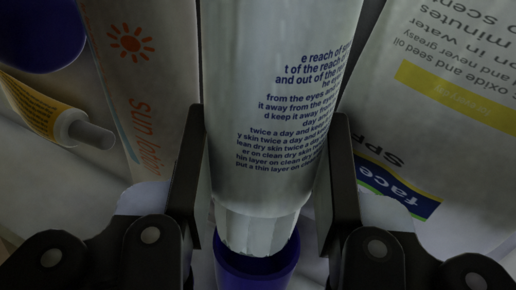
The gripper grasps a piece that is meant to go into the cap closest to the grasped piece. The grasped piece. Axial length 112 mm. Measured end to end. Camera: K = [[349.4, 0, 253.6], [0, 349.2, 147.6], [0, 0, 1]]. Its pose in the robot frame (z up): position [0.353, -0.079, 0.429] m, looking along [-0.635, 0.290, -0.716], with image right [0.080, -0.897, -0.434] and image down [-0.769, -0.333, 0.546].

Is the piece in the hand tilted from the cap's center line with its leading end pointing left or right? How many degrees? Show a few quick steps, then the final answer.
Leading end at (255, 221)
50 mm back along its center line: (266, 126)
If it were straight, that would be at (269, 116)
The difference has a component of 1.5 px left
At about 3.29 px/mm, that's 1.5 / 3.29 = 0.5 mm
Its rear end leans asin(0.5 / 50) = 1° that way, so its leading end points right
Answer: Right, 1°
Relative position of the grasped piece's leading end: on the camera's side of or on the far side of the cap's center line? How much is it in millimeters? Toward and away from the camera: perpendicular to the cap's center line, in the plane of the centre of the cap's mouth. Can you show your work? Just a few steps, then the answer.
Leading end at (255, 221), cap at (257, 238)
Gap along the axis ≈ 8.1 mm
Pushed straight in, it lands at (253, 234)
Its miss has a component of 3.7 px away from the camera
Scale that way ≈ 1.98 px/mm
Offset = 3.7 / 1.98 = 1.9 mm
Answer: Far side, 1.9 mm
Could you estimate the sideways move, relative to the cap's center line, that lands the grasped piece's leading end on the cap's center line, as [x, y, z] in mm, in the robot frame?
[0.0, -2.2, 1.2]
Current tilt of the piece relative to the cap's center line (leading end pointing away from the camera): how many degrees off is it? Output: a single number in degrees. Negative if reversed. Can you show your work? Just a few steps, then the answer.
If it were straight, the piece would be seen about 40° from end-on
It's seen about 34° from end-on
Its rear end leans 40 - 34 = 6° towards the camera, so its leading end points away from the camera
Answer: +6
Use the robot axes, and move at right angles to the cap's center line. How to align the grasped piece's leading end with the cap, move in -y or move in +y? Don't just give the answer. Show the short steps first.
Move right ≈ 1.7 mm, along [-0.01, -0.95, -0.32]
Move away from the camera ≈ -1.8 mm, along [-0.02, 0.32, -0.95]
y: 1.7 × -0.95 + -1.8 × 0.32 = -2.2 mm
Answer: -y
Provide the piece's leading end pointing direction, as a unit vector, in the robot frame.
[-1.00, 0.03, -0.08]
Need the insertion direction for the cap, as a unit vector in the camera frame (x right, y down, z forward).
[-0.09, 0.78, 0.62]
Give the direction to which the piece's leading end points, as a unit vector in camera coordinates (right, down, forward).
[-0.07, 0.71, 0.70]
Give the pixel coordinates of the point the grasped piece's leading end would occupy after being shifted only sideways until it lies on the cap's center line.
(259, 225)
